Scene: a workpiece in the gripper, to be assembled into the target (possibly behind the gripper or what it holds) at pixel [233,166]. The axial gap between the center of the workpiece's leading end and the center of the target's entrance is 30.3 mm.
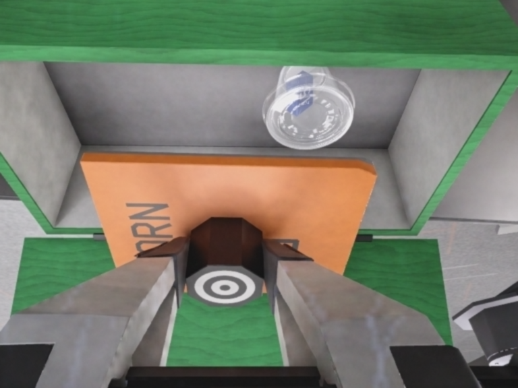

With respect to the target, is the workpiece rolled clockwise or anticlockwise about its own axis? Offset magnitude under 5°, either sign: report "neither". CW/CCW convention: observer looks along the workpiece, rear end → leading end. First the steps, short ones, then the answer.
Across its leading end, its midline runs from (110, 223) to (350, 227)
Matched to the target, that would run from (111, 224) to (351, 225)
So it's rolled about 1° clockwise
Answer: neither
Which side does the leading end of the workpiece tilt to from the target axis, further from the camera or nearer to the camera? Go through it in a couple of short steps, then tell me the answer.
Leading end at (232, 225)
30 mm back along its center line: (230, 287)
If it were straight, that would be at (230, 293)
The difference has a component of 4.7 px nearer to the camera
At about 1.1 px/mm, that's 4.7 / 1.1 = 4.3 mm
Its rear end leans asin(4.3 / 30) = 8° that way, so its leading end points further from the camera
Answer: further
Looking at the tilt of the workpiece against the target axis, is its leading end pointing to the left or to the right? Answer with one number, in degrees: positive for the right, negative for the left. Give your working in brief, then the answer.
Leading end at (232, 225)
30 mm back along its center line: (230, 287)
If it were straight, that would be at (230, 293)
The difference has a component of 0.3 px to the left
At about 2.72 px/mm, that's 0.3 / 2.72 = 0.1 mm
Its rear end leans asin(0.1 / 30) = 0° that way
Answer: 0
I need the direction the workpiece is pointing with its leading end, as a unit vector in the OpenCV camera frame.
[-0.02, -0.71, 0.70]
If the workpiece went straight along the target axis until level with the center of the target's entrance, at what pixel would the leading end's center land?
(234, 169)
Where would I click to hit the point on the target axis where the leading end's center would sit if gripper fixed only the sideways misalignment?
(231, 222)
